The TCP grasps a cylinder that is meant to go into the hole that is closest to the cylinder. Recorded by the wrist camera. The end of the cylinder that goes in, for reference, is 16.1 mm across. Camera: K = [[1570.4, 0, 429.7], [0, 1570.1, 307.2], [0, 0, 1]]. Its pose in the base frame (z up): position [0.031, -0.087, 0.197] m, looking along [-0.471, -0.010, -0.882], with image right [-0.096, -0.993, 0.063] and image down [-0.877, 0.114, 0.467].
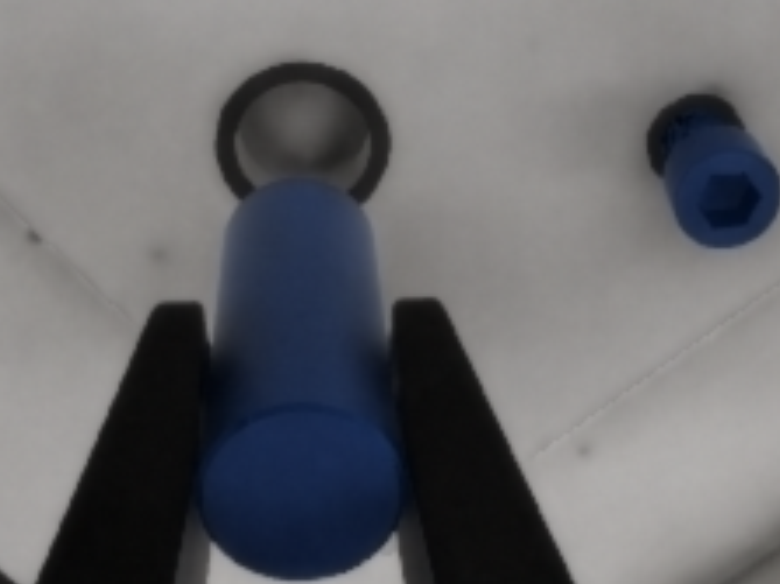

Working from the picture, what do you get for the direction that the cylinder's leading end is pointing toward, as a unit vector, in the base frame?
[-0.05, 0.03, -1.00]

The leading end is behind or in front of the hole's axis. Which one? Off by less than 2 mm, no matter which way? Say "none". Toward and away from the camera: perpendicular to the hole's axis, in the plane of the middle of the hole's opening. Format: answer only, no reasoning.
none

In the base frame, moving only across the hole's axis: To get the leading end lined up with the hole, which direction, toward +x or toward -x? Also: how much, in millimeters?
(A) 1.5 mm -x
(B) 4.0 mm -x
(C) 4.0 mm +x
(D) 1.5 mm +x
A

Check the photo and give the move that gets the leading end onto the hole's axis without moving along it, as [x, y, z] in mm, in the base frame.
[-1.5, 0.1, 0.0]

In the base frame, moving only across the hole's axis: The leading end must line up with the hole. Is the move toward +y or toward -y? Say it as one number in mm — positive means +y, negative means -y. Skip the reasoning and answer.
0.1

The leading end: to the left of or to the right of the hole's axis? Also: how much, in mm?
0.2 mm left

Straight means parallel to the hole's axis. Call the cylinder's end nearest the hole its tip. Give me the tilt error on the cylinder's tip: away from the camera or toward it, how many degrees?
Away from the camera, 3.4°

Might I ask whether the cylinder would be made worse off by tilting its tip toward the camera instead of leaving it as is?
No

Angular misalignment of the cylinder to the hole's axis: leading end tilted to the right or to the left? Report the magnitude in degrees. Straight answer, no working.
1.2° left

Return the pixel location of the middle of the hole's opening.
(302, 145)

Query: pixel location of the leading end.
(299, 247)

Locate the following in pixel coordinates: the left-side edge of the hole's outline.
(234, 143)

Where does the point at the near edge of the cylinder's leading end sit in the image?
(300, 175)

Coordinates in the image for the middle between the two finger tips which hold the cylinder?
(288, 325)

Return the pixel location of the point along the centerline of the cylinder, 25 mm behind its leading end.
(302, 351)

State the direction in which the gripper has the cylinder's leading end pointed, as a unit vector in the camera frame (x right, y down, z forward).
[-0.09, -0.41, 0.91]

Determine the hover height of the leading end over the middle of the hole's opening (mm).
32.2

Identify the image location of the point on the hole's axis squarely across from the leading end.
(300, 260)

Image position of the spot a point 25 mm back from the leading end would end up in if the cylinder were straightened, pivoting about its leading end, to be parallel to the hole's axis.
(296, 365)

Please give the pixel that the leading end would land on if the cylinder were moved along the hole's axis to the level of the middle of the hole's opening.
(301, 134)
